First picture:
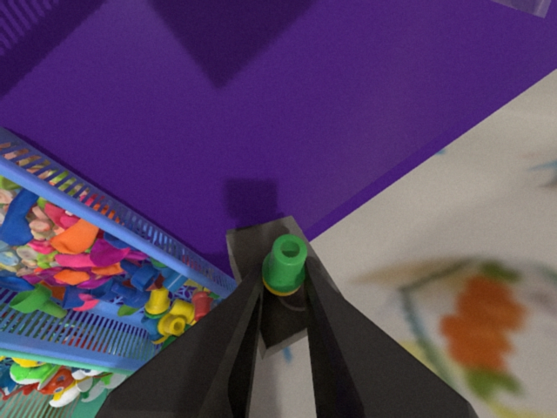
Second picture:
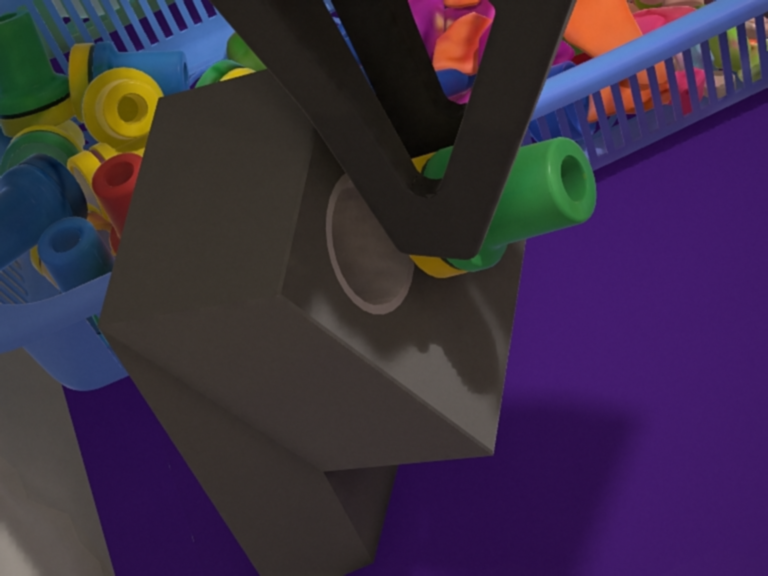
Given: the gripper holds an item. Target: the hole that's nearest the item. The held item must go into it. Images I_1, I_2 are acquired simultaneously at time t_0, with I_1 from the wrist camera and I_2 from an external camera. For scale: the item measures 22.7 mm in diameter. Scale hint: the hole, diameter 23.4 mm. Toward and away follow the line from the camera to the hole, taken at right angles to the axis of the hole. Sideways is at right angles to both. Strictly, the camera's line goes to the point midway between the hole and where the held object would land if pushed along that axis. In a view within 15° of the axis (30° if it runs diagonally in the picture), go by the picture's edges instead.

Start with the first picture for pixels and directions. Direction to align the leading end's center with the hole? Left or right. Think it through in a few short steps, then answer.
Leading end at [282, 274], hole at [297, 285]
Gap along the axis ≈ 6.7 mm
Pushed straight in, it lands at [281, 279]
Its miss has a component of 17.7 px left
Scale that way ≈ 1.78 px/mm
Offset = 17.7 / 1.78 = 9.9 mm
=> Right
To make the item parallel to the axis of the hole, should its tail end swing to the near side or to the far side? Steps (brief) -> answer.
If it were straight, the item would be seen about 25° from end-on
It's seen about 21° from end-on
Its tail end leans 25 - 21 = 4° to the near side, so its leading end points to the far side
=> Far side
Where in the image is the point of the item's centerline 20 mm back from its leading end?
[286, 259]
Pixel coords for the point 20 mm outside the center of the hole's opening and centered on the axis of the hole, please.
[304, 270]
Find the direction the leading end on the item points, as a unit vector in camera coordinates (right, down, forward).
[-0.09, 0.61, 0.78]
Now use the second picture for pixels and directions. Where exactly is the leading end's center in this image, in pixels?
[429, 218]
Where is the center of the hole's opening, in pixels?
[371, 240]
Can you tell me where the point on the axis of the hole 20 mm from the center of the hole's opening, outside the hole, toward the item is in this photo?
[464, 223]
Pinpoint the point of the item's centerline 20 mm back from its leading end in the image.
[520, 193]
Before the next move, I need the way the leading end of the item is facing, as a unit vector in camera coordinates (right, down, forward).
[-0.78, 0.19, 0.59]
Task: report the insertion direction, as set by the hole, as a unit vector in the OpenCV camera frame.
[-0.81, 0.13, 0.58]
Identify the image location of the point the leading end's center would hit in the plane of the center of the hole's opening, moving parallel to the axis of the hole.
[399, 223]
